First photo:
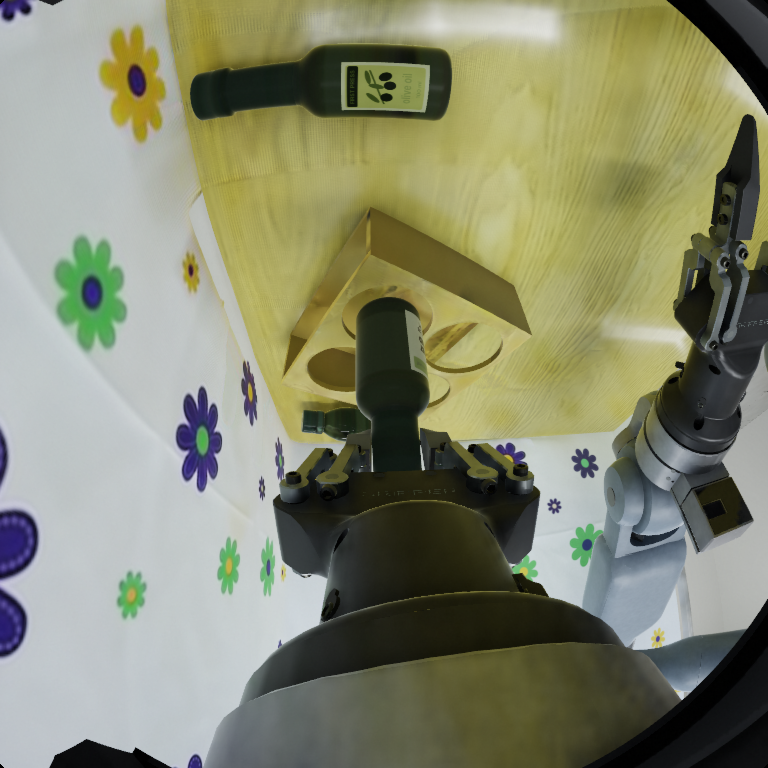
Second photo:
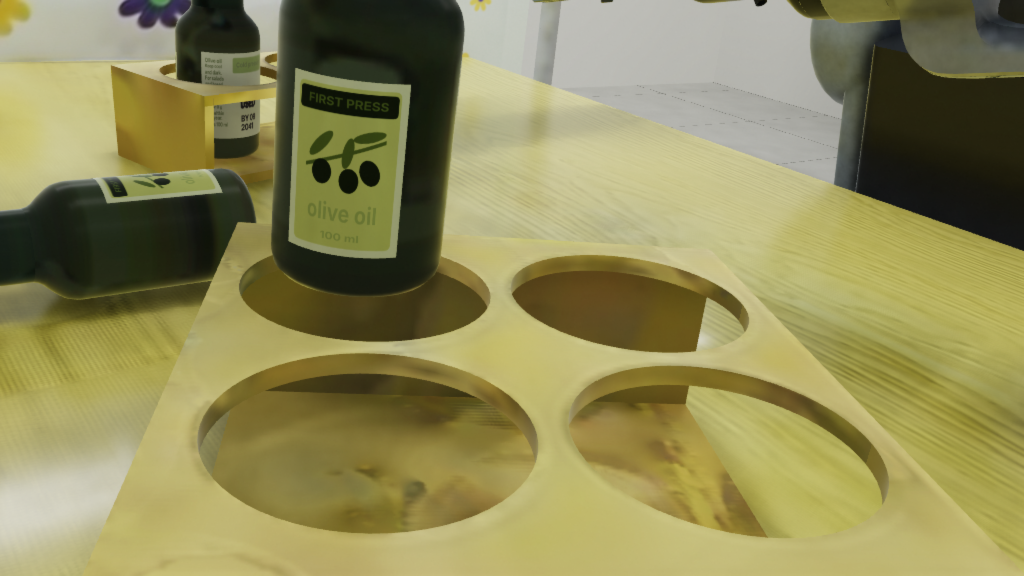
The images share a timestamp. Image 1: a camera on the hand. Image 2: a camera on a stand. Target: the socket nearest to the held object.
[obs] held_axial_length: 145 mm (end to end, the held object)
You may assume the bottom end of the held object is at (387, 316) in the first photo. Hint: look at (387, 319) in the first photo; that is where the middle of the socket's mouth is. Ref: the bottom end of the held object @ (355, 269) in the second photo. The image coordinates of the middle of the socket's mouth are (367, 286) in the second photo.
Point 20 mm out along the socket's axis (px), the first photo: (388, 340)
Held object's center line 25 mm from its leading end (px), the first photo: (389, 342)
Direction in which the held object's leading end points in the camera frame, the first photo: [-0.04, -0.85, 0.53]
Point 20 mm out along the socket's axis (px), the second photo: (370, 218)
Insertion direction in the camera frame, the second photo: [-0.10, 0.92, 0.38]
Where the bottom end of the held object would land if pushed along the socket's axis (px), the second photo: (355, 278)
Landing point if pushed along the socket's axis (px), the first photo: (387, 313)
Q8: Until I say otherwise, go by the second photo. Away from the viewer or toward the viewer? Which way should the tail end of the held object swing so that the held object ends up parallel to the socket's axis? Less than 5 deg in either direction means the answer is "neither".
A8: neither
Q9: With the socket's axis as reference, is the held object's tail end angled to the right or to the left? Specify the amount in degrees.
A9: 1 deg right
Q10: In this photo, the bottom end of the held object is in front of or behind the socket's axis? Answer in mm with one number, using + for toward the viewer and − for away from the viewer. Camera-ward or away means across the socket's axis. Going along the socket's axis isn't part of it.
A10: -5.9
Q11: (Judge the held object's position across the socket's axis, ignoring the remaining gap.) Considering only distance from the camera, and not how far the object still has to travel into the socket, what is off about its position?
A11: It is too far from the camera
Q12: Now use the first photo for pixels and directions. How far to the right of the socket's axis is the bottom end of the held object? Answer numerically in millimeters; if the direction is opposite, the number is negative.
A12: 0.3
